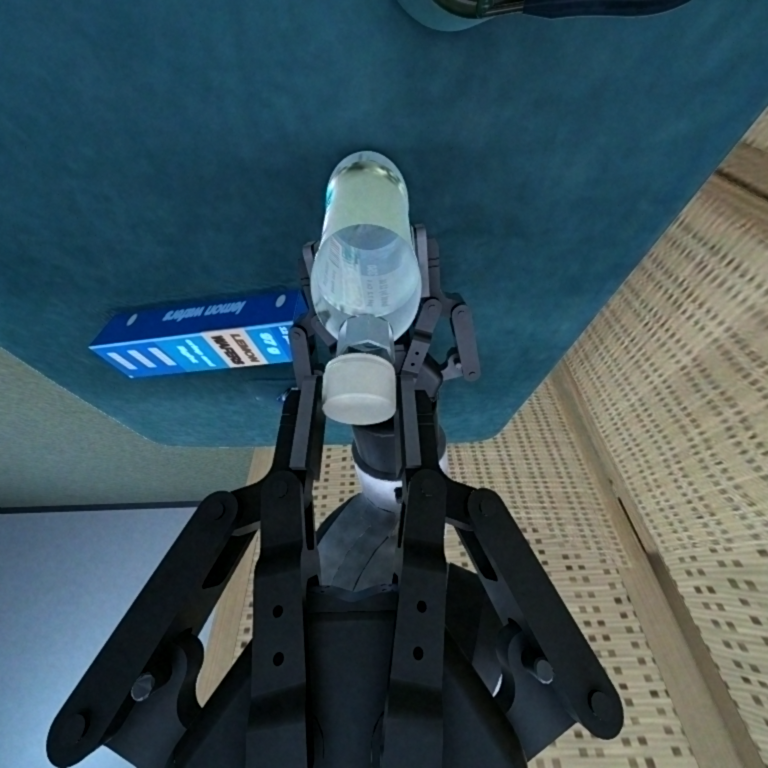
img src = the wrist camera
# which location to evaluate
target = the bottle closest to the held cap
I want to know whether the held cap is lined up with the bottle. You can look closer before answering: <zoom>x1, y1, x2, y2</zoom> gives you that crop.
<zoom>310, 330, 420, 440</zoom>
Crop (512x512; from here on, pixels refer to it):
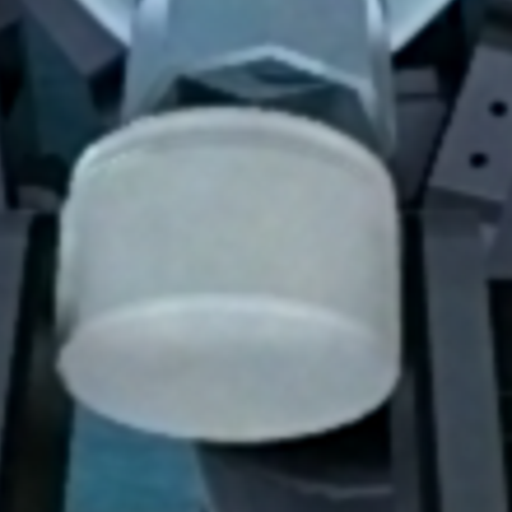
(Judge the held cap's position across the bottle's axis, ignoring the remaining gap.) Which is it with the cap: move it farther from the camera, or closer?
Move it closer to the camera, 3.6 mm.
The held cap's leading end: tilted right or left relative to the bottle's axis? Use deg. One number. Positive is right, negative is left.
1
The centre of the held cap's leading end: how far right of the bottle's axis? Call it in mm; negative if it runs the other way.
-2.4
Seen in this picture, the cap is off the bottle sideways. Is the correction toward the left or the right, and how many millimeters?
Toward the right, 2.4 mm
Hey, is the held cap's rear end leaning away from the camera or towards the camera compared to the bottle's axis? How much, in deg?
7° away
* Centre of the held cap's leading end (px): [234, 197]
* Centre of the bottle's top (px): [260, 141]
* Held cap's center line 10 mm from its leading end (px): [231, 292]
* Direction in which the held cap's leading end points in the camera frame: [-0.01, -0.87, 0.48]
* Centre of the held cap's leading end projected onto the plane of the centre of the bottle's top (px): [234, 165]
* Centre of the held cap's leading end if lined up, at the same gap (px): [260, 173]
